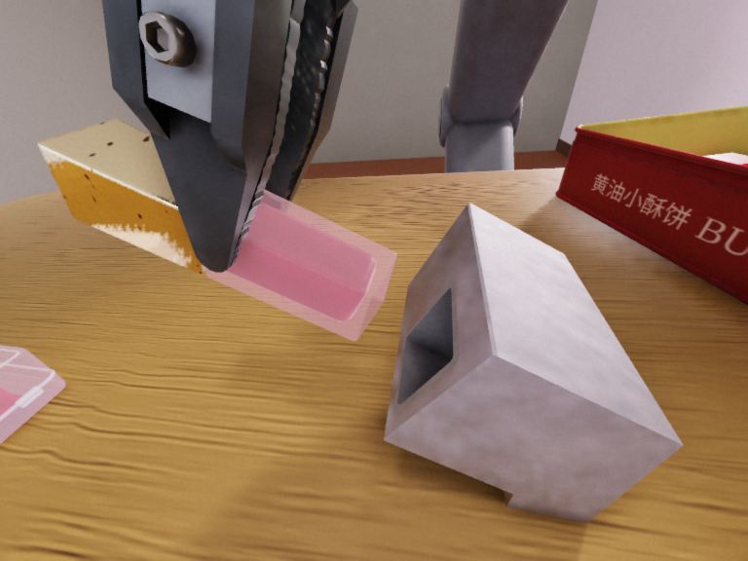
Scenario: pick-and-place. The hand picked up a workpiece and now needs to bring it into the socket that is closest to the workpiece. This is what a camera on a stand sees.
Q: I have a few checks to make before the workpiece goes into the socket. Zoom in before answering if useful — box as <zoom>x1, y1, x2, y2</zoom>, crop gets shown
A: <zoom>90, 110, 510, 530</zoom>
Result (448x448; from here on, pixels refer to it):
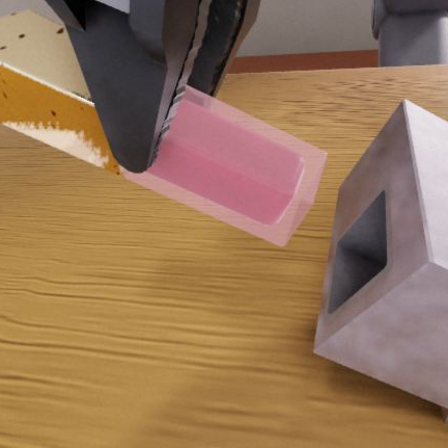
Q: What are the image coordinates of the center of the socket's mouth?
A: (356, 251)
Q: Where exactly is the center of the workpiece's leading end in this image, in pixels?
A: (306, 201)
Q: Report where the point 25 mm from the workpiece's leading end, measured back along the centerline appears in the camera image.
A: (219, 160)
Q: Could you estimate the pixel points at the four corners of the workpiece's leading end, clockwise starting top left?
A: (329, 151), (313, 205), (283, 249), (301, 197)
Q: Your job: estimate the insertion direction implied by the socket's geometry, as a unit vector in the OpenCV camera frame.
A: [0.89, 0.43, 0.12]
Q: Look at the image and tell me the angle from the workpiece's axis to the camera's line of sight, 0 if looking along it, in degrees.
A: 82
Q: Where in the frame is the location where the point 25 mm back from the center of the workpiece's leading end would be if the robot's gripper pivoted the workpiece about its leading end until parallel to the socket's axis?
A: (219, 159)
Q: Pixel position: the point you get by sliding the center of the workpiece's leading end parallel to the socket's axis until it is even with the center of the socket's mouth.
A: (357, 225)
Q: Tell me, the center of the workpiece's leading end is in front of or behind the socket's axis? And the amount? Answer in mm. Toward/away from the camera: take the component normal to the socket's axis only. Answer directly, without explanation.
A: 6.9 mm behind
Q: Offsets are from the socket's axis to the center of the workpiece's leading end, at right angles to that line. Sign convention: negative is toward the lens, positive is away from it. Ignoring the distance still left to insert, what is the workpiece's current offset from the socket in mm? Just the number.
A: 6.9
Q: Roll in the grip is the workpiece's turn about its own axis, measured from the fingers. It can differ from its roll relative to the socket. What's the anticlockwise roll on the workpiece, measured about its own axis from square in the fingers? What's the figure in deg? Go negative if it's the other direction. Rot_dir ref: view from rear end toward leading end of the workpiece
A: -13
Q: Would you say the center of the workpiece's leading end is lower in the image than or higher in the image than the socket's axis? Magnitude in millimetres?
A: 6.2 mm higher
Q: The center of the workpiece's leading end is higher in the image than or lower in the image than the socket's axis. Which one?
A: Higher
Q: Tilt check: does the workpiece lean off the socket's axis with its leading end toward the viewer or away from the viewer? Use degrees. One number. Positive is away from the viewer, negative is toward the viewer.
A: -1
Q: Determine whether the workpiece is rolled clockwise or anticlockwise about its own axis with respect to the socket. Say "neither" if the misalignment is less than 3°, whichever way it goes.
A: Clockwise
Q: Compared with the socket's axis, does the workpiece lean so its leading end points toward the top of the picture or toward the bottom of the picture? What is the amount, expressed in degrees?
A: 1° up
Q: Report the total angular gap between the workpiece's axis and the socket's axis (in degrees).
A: 1
